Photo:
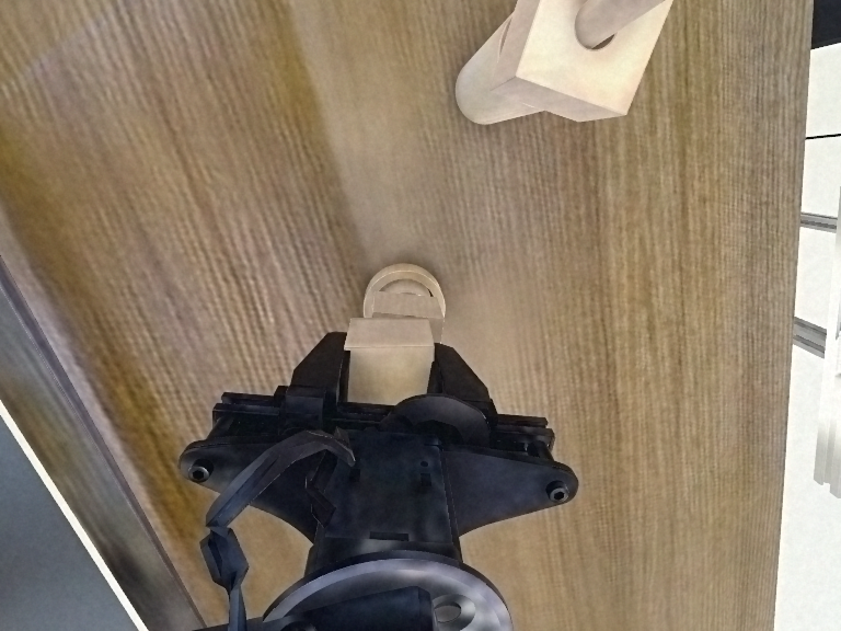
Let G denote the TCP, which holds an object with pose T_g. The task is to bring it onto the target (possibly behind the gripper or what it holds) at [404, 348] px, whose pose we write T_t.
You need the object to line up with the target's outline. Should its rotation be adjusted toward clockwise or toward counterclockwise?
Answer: It should be adjusted toward clockwise.

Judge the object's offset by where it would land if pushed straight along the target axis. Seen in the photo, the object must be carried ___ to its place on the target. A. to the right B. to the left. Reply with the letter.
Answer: A

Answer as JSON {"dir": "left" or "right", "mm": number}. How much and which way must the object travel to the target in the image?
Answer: {"dir": "right", "mm": 6.0}

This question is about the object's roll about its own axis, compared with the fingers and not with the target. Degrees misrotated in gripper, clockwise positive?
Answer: -6°
